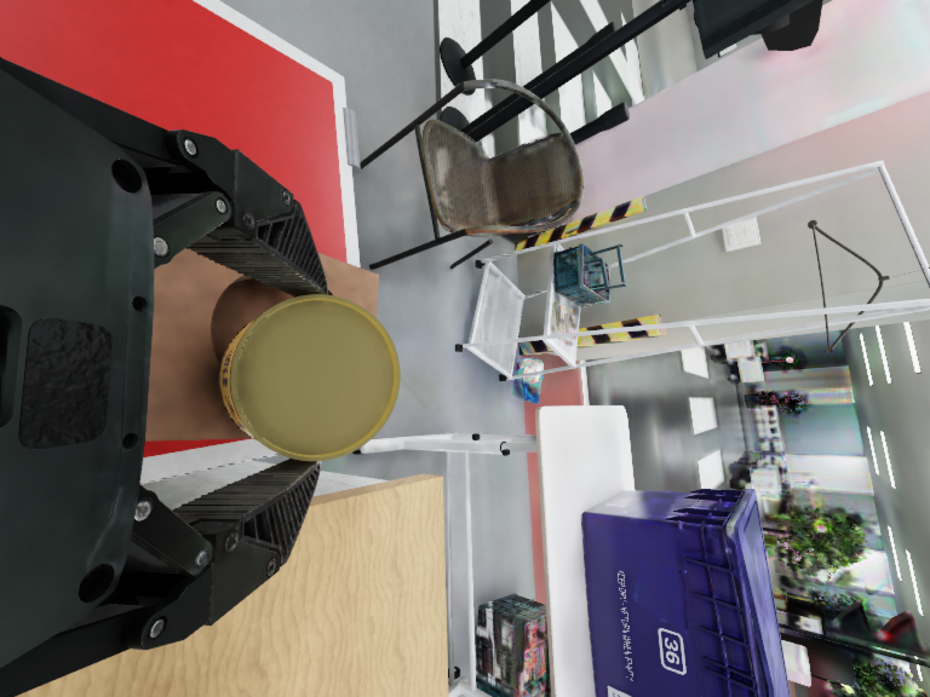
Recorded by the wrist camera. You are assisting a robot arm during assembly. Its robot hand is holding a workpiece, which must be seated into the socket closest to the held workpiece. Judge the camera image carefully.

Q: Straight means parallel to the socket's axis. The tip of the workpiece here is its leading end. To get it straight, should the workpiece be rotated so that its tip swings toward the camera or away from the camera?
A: Toward the camera
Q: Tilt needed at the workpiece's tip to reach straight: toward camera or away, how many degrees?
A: Toward, 12°
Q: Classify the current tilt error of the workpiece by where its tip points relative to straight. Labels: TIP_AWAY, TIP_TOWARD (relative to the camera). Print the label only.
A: TIP_AWAY
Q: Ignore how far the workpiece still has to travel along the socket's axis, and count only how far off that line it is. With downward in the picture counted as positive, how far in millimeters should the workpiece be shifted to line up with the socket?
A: -23.5 mm
